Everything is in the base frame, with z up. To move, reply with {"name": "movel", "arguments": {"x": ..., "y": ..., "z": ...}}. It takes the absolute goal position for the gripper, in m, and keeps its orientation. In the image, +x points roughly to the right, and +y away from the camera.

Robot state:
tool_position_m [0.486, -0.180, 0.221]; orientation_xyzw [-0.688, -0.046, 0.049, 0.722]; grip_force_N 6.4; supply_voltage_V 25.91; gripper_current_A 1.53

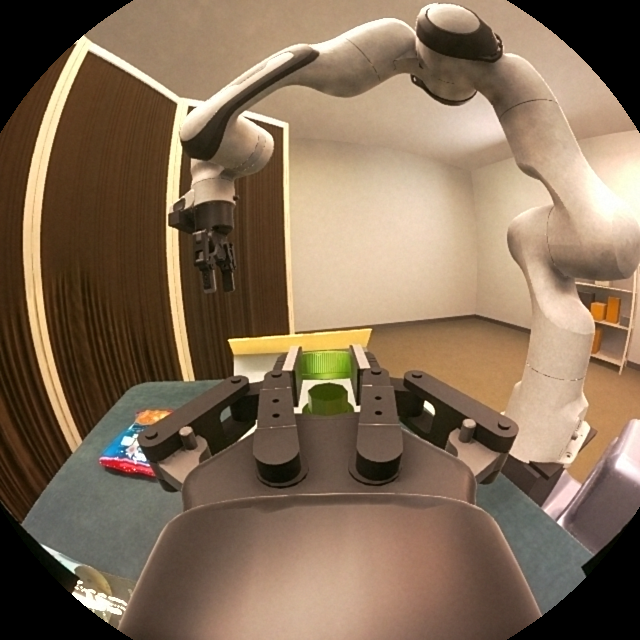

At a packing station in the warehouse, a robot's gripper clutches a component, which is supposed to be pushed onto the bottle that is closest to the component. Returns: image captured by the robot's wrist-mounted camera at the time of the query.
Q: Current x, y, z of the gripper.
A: [0.486, -0.180, 0.221]
